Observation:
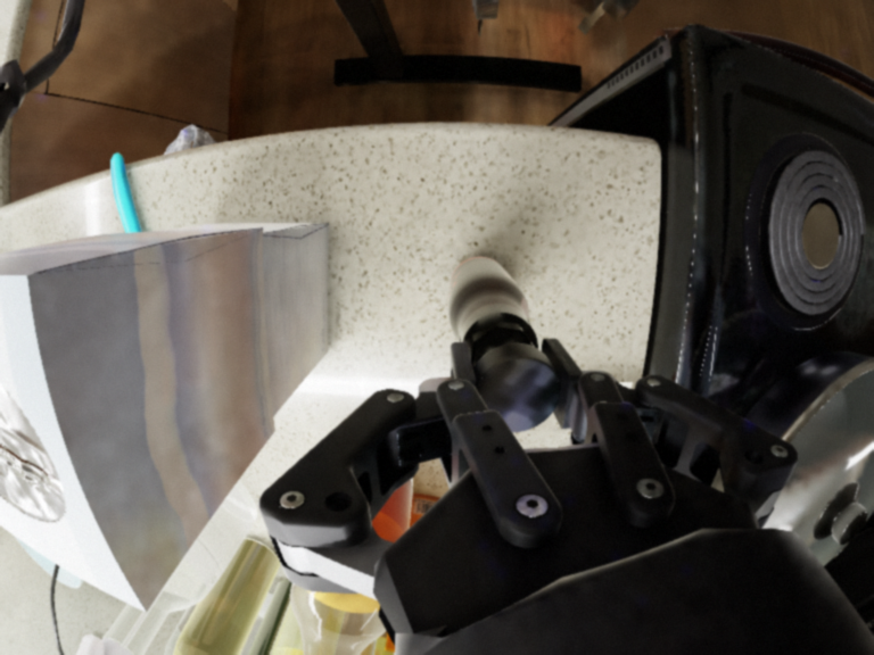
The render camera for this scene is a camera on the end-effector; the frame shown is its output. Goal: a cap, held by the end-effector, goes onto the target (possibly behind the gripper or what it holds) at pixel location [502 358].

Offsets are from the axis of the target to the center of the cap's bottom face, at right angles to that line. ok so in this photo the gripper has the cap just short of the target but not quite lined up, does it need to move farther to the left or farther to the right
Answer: farther to the left

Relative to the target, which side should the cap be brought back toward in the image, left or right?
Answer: Left

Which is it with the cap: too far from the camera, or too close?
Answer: Too far from the camera, 6.1 mm.

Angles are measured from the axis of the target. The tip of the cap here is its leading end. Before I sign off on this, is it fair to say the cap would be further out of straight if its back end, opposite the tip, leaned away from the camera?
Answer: Yes
